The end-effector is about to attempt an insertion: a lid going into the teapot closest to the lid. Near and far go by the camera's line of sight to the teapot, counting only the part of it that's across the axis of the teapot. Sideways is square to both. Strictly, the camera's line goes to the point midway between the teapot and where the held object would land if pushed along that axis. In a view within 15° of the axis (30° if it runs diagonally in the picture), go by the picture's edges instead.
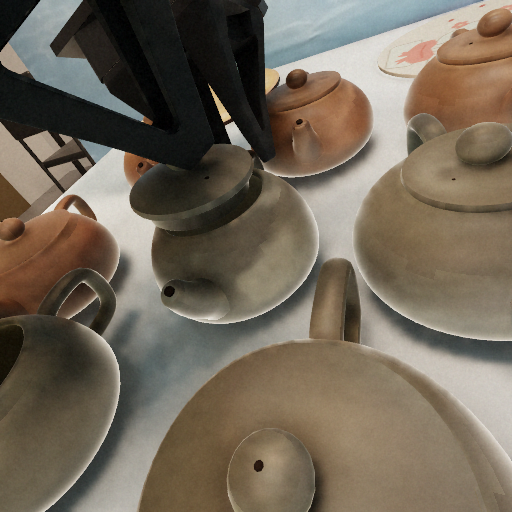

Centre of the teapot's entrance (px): (211, 199)
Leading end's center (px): (199, 197)
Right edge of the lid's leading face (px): (246, 177)
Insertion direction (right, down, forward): [0.34, 0.71, 0.62]
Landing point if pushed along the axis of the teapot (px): (202, 203)
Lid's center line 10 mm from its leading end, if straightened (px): (188, 177)
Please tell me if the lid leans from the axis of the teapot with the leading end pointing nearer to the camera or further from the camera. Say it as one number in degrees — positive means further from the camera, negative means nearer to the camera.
+4
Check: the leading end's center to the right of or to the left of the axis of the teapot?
Left
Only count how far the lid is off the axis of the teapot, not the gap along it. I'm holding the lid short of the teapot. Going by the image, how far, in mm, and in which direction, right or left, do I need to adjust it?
4 mm, right
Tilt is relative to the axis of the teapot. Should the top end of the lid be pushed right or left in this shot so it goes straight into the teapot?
Left.
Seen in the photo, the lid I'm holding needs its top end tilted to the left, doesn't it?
Yes
